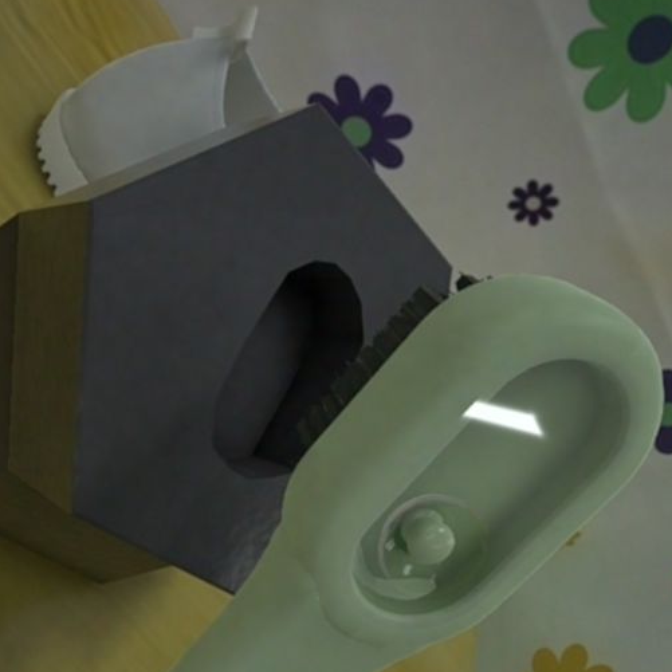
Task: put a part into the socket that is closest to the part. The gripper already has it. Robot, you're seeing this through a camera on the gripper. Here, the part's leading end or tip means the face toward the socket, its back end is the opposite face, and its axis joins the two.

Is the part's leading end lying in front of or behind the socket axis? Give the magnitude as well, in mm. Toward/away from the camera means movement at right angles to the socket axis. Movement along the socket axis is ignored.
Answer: in front, 3 mm

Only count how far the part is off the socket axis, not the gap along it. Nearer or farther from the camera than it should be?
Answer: nearer

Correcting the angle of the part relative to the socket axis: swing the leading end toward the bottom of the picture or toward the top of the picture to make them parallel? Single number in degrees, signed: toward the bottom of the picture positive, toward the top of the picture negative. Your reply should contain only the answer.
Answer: 20

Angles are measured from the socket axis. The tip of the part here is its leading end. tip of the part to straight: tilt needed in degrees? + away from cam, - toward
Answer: -24°
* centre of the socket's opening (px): (293, 371)
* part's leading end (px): (404, 392)
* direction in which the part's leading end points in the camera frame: [-0.15, -0.44, 0.89]
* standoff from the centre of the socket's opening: 40 mm
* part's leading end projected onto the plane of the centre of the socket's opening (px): (284, 369)
